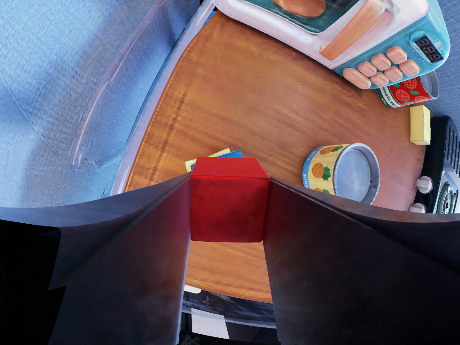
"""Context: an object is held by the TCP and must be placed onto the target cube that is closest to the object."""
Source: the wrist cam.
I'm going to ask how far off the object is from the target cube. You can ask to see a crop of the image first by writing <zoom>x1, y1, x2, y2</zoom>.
<zoom>180, 120, 310, 250</zoom>
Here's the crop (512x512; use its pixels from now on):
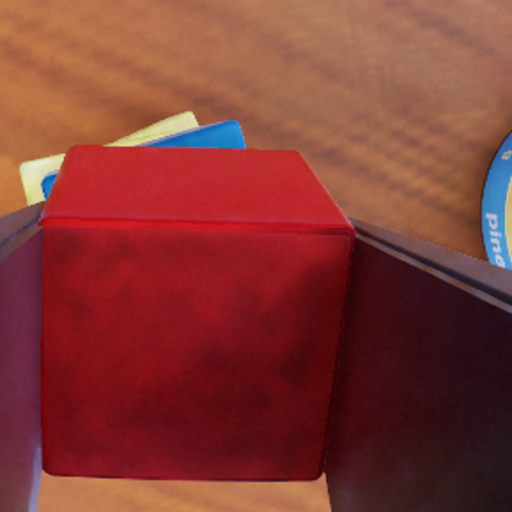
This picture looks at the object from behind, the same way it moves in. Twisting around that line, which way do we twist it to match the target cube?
Counterclockwise.
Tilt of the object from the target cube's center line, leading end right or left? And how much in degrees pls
Right, 6 deg
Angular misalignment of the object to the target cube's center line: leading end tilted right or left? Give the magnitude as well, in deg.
Right, 6 deg
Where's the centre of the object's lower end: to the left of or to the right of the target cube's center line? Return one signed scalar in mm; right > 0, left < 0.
0.3
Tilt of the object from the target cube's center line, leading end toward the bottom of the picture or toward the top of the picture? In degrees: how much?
Up, 15 deg
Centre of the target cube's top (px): x=170, y=248
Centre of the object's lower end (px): x=180, y=255
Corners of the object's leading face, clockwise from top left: x=66, y=141, x=305, y=149, x=284, y=354, x=66, y=350
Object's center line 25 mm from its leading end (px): x=190, y=347
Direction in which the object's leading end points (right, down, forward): [-0.06, -0.32, 0.95]
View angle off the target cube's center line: 10 deg
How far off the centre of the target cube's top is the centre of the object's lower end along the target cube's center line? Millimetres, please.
Can't tell exactly when looking along the axis: about 0 to 12 mm. A look from the side would settle it.
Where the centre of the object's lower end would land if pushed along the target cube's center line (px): x=172, y=249
